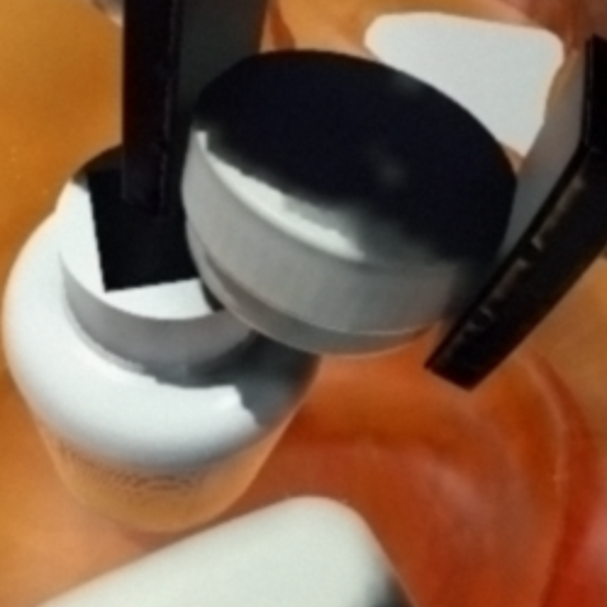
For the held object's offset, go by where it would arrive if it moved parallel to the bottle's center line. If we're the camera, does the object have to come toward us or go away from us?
away from us

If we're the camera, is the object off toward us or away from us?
toward us

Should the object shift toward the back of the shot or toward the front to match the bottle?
Toward the back

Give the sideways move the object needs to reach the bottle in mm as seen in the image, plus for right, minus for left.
-21 mm

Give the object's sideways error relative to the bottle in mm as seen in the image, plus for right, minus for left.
+21 mm

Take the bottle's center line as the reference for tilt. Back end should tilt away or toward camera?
toward

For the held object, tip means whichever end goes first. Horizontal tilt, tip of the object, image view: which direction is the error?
Left

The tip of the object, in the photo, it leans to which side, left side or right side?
left
